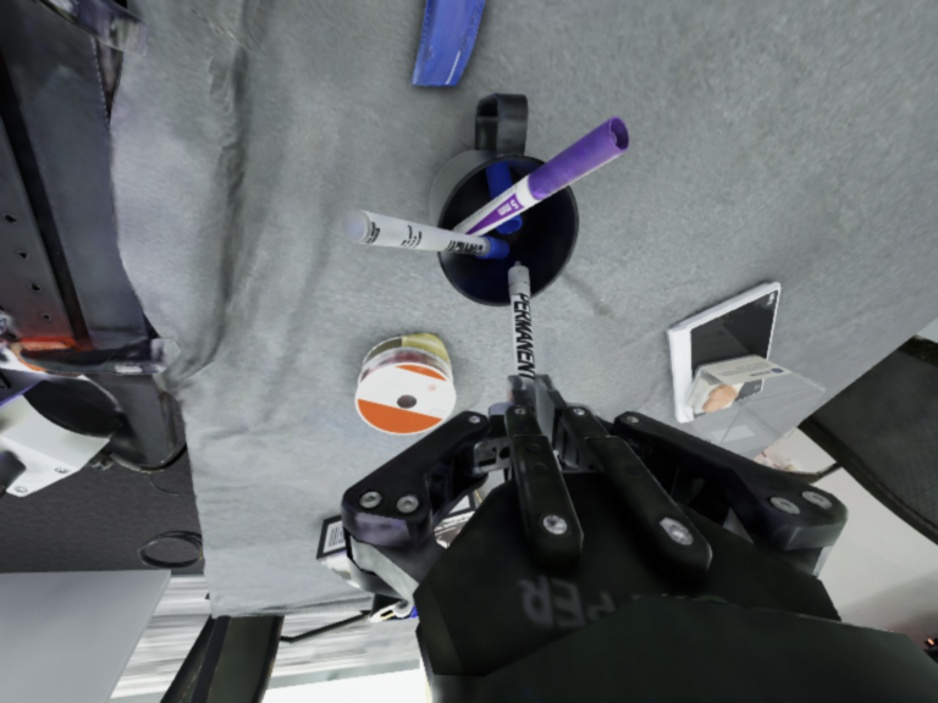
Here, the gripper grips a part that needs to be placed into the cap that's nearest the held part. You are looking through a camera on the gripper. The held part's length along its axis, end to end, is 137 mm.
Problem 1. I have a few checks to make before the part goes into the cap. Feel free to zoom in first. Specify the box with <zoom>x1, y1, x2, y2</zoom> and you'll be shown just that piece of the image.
<zoom>450, 200, 580, 330</zoom>
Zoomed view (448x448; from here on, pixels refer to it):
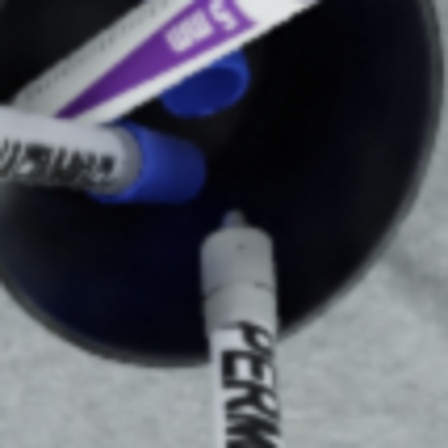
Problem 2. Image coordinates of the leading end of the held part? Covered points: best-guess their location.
[233, 212]
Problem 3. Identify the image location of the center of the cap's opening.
[205, 90]
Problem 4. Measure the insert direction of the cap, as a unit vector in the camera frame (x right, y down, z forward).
[-0.16, -0.96, 0.21]
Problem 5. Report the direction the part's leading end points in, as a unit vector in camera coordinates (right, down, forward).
[0.00, -0.93, 0.36]
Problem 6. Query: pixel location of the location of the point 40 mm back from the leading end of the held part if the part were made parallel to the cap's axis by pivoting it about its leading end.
[277, 415]
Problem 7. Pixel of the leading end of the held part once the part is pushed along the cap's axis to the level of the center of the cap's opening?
[208, 93]
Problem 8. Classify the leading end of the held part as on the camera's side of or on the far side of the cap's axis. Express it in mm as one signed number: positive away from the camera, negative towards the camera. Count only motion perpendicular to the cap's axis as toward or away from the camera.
1.3
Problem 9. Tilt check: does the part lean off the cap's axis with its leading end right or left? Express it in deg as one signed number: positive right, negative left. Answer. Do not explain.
7
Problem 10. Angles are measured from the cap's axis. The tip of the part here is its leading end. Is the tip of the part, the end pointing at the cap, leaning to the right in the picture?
Yes
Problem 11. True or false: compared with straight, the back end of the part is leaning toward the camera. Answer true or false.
true
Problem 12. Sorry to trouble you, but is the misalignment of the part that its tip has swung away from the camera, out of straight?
Yes
